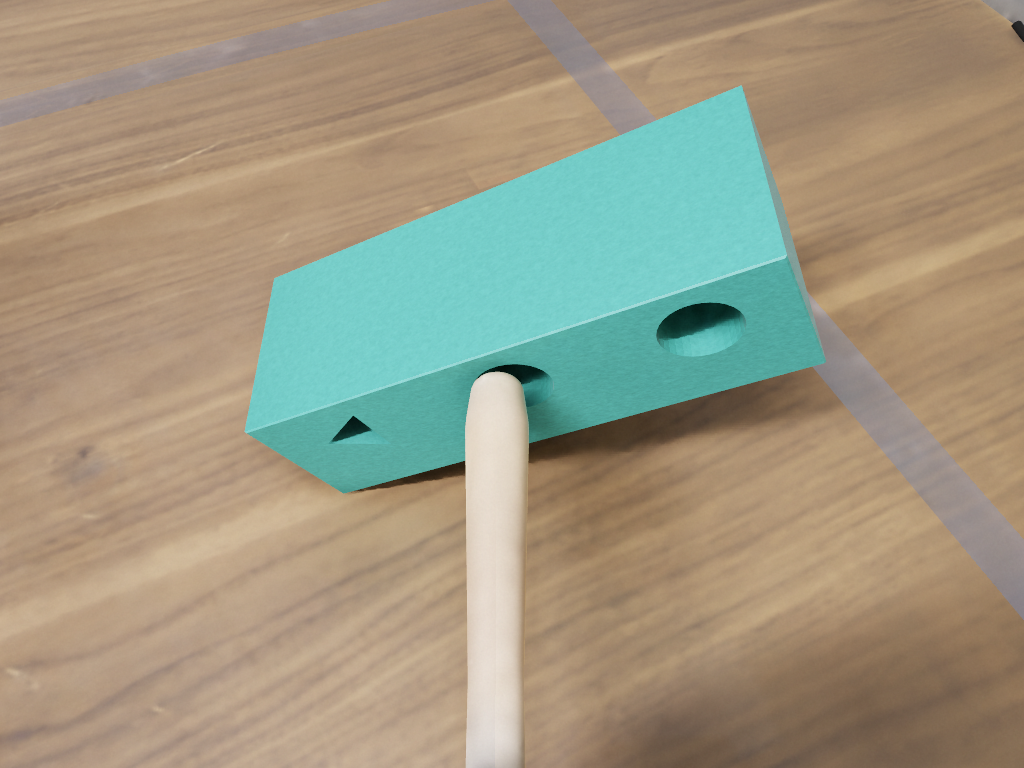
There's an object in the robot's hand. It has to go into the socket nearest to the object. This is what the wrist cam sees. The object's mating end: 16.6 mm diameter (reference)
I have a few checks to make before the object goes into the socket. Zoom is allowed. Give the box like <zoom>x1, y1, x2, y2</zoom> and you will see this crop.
<zoom>340, 290, 630, 580</zoom>
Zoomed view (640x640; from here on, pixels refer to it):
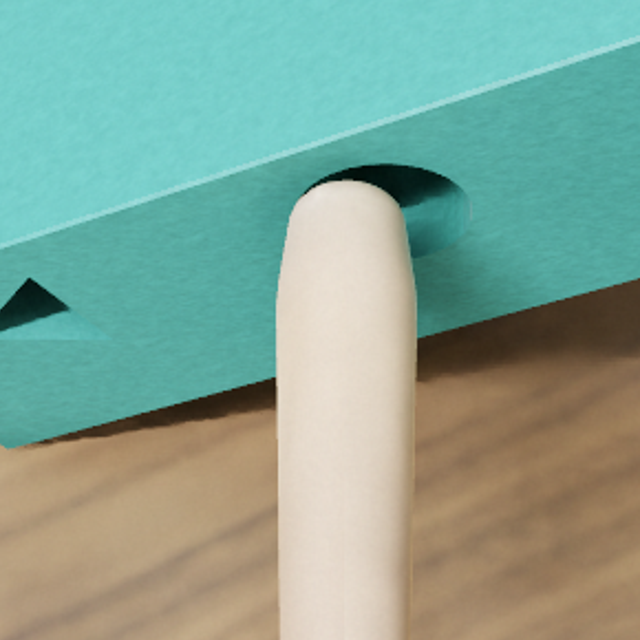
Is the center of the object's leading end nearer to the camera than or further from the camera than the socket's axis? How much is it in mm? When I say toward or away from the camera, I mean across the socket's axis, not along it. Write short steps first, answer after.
Leading end at (347, 203), socket at (383, 214)
Gap along the axis ≈ 1.9 mm
Pushed straight in, it lands at (347, 191)
Its miss has a component of 24.3 px nearer to the camera
Scale that way ≈ 4.43 px/mm
Offset = 24.3 / 4.43 = 5.5 mm
Answer: 5.5 mm nearer
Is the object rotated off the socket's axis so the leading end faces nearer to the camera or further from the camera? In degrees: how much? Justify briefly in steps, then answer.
If it were straight, the object would be seen about 56° from end-on
It's seen about 53° from end-on
Its tail end leans 56 - 53 = 3° nearer to the camera, so its leading end points further from the camera
Answer: 3° further
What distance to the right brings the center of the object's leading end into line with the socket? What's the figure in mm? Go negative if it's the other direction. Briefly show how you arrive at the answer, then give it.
Leading end at (347, 203), socket at (383, 214)
Gap along the axis ≈ 1.9 mm
Pushed straight in, it lands at (347, 191)
Its miss has a component of 36.4 px to the left
Scale that way ≈ 7.97 px/mm
Offset = 36.4 / 7.97 = 4.6 mm
Answer: 4.6
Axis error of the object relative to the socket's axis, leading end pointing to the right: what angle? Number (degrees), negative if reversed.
0
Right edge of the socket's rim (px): (472, 214)
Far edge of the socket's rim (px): (383, 262)
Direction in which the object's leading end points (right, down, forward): [-0.01, -0.80, 0.60]
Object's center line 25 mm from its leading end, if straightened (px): (347, 383)
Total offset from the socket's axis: 7.1 mm
